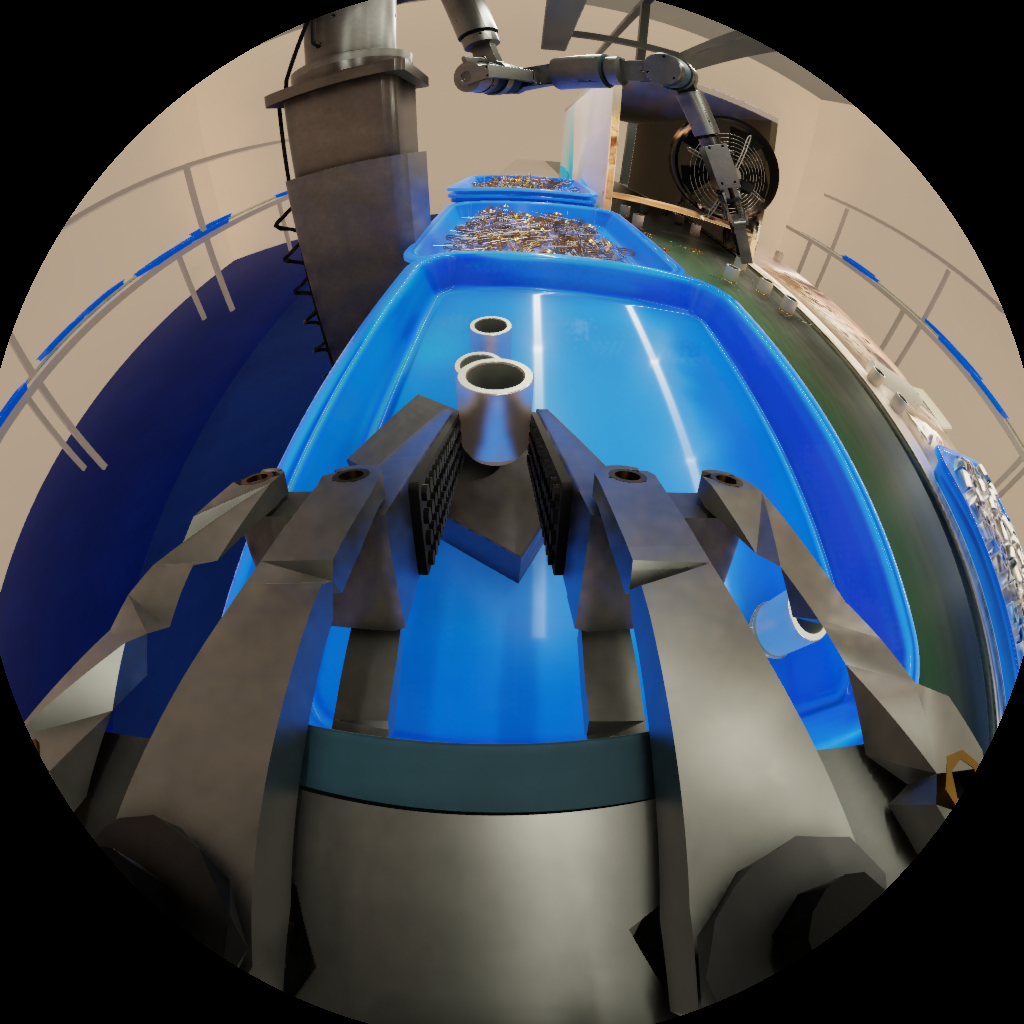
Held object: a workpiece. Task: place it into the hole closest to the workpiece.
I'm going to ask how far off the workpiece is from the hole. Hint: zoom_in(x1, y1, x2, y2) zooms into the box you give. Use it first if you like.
zoom_in(390, 350, 590, 550)
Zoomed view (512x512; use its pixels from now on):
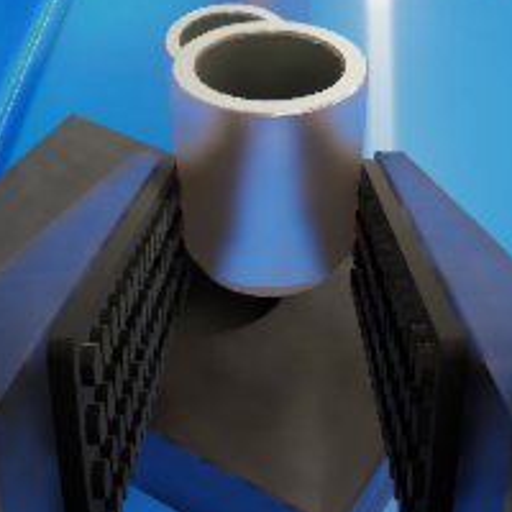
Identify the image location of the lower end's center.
(269, 249)
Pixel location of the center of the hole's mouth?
(208, 266)
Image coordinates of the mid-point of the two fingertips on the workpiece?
(269, 227)
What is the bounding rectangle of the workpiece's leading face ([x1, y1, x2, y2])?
[197, 205, 342, 298]
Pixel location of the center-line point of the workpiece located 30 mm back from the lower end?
(269, 69)
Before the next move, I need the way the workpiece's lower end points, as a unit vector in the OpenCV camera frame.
[-0.03, 0.64, 0.77]
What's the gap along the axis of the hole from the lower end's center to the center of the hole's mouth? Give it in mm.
11.7 mm
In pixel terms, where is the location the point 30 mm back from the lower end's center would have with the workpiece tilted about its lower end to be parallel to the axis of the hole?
(268, 85)
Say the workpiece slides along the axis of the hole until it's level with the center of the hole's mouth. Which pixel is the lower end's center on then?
(270, 300)
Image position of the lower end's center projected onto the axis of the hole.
(204, 215)
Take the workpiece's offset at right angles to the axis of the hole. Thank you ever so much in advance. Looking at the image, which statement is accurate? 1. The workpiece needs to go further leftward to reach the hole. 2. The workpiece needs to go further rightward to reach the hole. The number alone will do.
1
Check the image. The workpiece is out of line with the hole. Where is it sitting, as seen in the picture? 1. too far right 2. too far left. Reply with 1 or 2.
1
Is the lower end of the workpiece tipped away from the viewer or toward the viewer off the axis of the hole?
Toward
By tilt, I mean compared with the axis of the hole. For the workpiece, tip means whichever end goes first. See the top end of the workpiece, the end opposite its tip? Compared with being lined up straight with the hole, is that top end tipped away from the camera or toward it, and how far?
Away from the camera, 7 degrees.
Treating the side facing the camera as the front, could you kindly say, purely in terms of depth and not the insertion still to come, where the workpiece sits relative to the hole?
In front of it
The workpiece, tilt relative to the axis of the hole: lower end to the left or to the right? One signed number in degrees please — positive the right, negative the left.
-1
